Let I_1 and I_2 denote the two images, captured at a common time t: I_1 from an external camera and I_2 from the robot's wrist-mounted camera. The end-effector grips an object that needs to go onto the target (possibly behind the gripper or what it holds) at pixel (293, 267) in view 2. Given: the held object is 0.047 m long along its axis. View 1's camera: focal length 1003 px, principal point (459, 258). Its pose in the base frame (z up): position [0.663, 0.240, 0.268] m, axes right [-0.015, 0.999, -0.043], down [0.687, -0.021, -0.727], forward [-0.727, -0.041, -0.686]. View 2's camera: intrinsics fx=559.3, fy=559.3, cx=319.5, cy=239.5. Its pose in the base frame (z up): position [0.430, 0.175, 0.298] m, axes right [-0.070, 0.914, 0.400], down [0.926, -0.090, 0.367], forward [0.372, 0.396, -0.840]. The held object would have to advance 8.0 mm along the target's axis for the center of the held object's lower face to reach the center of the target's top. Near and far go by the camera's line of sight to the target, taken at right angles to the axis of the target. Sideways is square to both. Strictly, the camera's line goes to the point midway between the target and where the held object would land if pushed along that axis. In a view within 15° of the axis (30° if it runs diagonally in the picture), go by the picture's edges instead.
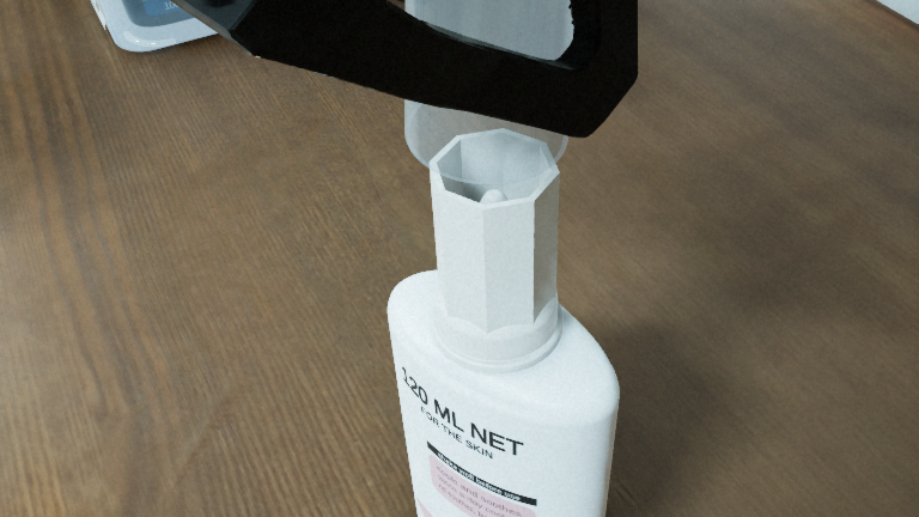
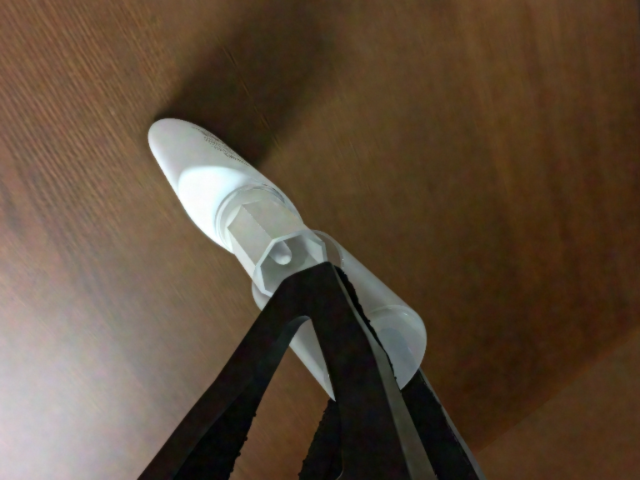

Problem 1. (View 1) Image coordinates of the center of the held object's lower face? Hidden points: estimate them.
(486, 131)
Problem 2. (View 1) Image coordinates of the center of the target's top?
(493, 167)
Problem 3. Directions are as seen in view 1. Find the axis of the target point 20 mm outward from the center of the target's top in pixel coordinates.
(491, 81)
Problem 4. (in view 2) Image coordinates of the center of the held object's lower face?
(299, 275)
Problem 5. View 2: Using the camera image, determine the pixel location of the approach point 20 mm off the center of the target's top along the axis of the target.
(317, 295)
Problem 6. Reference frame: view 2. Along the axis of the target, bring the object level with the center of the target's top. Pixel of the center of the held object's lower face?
(290, 265)
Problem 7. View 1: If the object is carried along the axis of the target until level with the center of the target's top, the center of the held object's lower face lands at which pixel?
(487, 164)
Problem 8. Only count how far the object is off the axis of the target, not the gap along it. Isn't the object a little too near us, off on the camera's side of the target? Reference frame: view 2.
Yes
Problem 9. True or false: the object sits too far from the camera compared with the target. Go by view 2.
False
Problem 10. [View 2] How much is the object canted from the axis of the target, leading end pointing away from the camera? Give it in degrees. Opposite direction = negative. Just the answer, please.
-4
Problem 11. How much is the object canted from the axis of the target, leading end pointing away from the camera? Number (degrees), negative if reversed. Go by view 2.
-4
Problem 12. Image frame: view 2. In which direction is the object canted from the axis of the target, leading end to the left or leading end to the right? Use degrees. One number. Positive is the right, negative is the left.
-1
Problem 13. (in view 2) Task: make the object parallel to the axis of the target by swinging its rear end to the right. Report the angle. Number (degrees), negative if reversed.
-1
